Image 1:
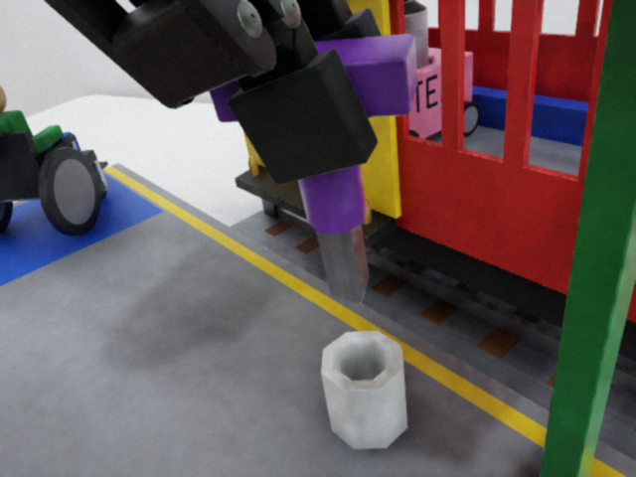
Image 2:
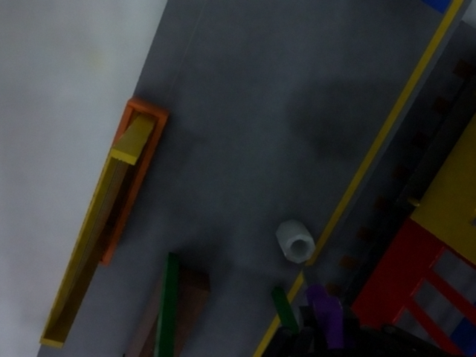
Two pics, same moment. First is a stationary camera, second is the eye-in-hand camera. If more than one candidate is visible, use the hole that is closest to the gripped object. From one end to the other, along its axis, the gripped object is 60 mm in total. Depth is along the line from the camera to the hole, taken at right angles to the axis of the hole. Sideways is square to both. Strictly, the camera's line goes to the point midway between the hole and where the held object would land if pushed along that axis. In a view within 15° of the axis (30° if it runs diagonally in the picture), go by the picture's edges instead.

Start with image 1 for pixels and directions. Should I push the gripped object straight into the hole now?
No. Tilt the gripped object's rear end 2.3° right and 6.5° away from the camera, pivoting on its leading end. Move the gripped object 0.0022 m away from the camera. Then push it straight in.

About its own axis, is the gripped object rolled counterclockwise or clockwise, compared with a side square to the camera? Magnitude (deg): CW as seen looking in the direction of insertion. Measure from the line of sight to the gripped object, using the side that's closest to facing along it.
Clockwise, 19.8°
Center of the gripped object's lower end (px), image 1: x=351, y=294
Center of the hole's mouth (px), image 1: x=361, y=358
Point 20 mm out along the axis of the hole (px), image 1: x=354, y=301
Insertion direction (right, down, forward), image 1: [0.13, 0.84, 0.53]
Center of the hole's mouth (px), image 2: x=299, y=248
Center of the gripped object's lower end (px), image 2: x=307, y=268
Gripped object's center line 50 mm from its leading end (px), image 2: x=326, y=325
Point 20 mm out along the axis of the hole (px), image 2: x=308, y=264
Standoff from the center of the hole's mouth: 0.0240 m
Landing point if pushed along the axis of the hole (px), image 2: x=296, y=249
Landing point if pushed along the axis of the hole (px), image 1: x=360, y=364
